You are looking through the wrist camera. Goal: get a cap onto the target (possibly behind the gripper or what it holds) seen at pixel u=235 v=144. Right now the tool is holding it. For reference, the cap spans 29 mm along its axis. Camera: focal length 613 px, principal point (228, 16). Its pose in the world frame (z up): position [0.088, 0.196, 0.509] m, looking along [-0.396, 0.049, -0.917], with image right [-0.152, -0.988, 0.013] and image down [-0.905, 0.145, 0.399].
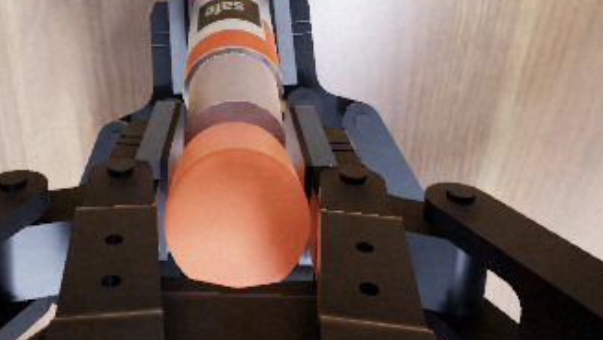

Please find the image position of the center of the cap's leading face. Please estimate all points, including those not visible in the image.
(234, 181)
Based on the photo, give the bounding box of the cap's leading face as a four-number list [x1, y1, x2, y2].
[174, 121, 293, 241]
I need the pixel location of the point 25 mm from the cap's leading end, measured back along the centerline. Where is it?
(236, 216)
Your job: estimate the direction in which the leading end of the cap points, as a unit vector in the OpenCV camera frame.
[-0.01, 0.01, 1.00]
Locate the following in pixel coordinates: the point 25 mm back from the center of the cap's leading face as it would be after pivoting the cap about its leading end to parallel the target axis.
(237, 267)
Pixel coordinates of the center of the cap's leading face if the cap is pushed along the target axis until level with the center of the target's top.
(233, 160)
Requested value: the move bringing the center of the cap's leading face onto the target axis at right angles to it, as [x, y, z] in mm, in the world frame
[4.3, -1.0, 0.0]
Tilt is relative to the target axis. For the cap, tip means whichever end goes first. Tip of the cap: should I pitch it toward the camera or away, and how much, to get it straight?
Toward, 24°
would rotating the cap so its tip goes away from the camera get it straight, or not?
no
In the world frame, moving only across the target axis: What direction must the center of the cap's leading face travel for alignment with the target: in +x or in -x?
+x
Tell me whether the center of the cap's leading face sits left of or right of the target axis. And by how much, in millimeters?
0 mm
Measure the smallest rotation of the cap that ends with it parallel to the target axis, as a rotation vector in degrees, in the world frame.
[-3, -24, 0]
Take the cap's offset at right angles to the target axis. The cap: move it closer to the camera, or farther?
Closer
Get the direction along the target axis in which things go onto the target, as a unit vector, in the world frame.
[0.00, 0.00, -1.00]
